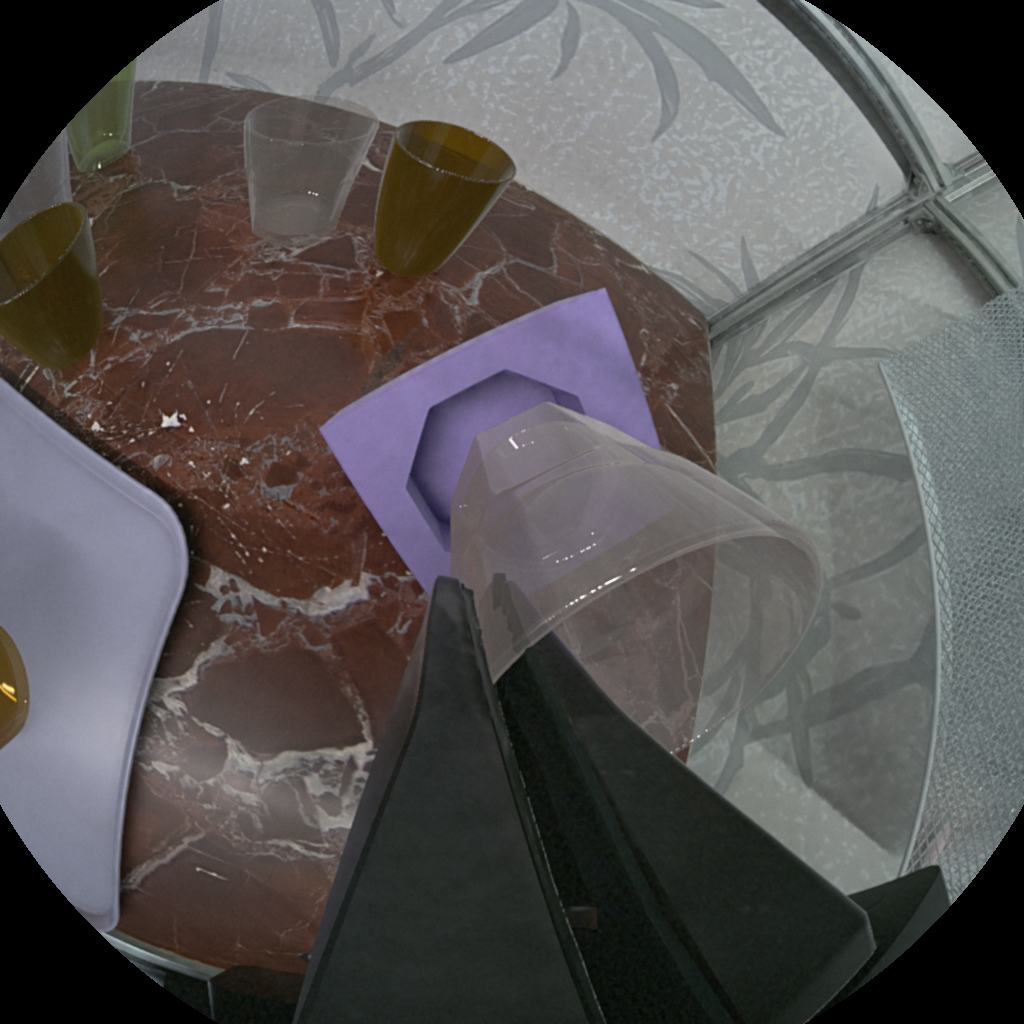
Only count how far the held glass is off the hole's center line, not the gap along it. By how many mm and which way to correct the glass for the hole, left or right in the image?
10.5 mm left

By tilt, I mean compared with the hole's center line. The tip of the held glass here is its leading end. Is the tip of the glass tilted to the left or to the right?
The tip is tilted to the right.

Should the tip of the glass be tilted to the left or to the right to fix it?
The tip should be tilted to the left.

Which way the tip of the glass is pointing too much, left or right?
It points too much to the right.

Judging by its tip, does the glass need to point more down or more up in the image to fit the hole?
down

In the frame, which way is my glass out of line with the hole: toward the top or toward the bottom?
bottom

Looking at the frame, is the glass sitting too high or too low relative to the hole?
Too low

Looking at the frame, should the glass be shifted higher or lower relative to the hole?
Higher
